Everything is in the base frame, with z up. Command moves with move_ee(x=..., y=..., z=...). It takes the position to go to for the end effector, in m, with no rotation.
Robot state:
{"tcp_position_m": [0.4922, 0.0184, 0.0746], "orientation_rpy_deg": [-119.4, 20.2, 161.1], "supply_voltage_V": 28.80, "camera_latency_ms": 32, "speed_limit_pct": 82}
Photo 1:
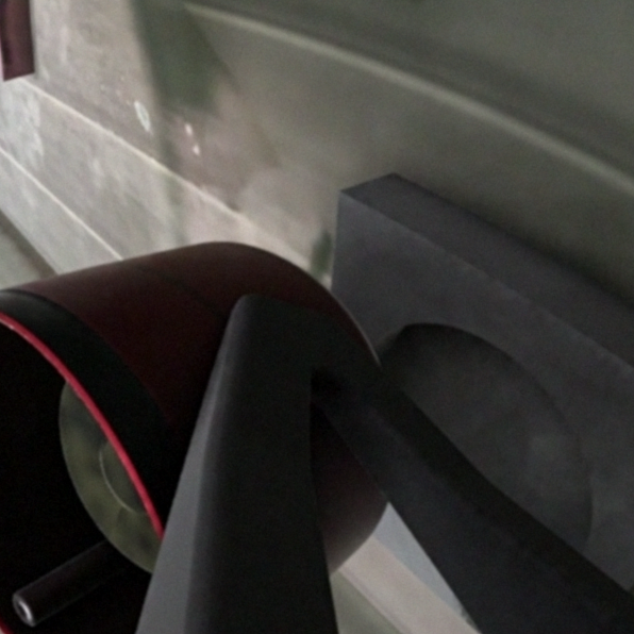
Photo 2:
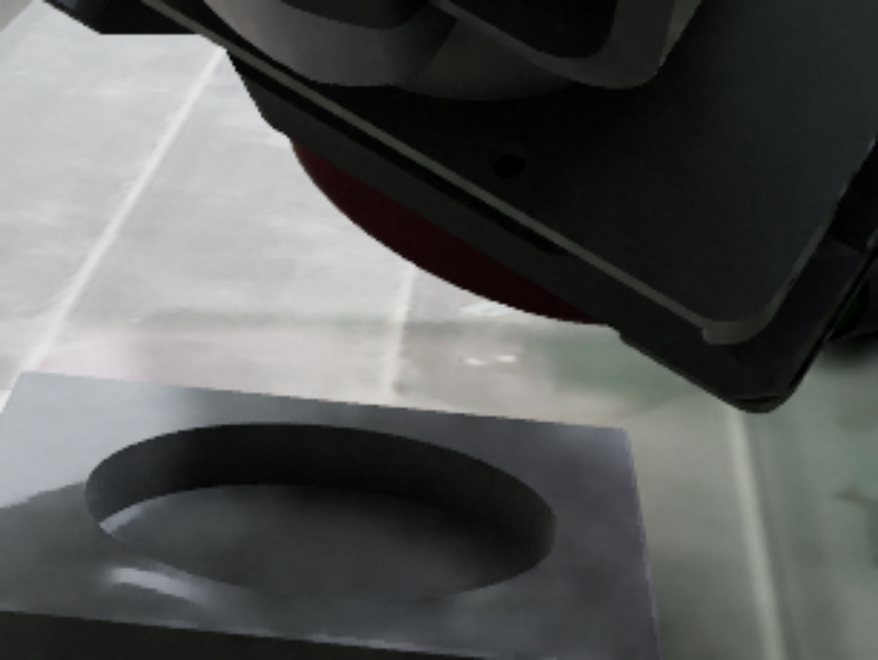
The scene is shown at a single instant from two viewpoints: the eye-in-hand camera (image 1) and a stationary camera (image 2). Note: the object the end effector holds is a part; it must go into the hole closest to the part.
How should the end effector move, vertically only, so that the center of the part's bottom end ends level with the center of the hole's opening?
move_ee(x=0.4922, y=0.0184, z=0.0338)
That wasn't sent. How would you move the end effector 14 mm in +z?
move_ee(x=0.4922, y=0.0184, z=0.0886)
